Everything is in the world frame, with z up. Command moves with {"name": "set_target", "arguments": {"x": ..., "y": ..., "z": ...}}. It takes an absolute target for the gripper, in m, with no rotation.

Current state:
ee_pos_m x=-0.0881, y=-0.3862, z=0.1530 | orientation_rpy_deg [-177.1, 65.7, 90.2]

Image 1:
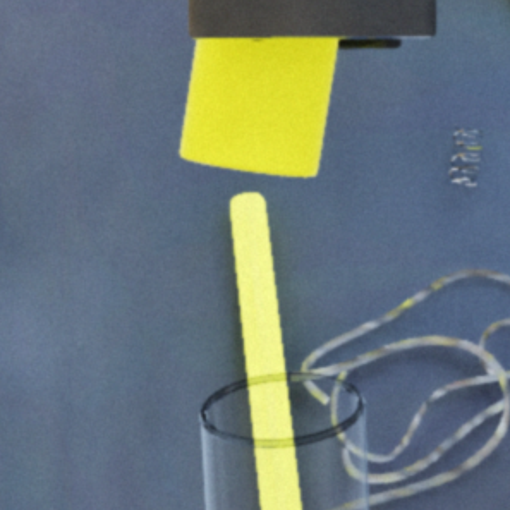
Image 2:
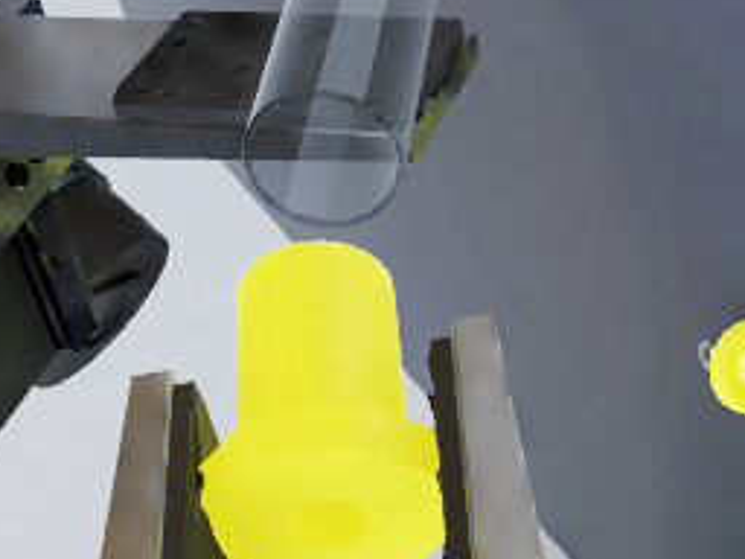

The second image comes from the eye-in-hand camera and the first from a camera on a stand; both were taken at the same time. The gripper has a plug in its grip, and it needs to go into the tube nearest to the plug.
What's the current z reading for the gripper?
0.1530
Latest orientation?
[-177.1, 65.7, 90.2]
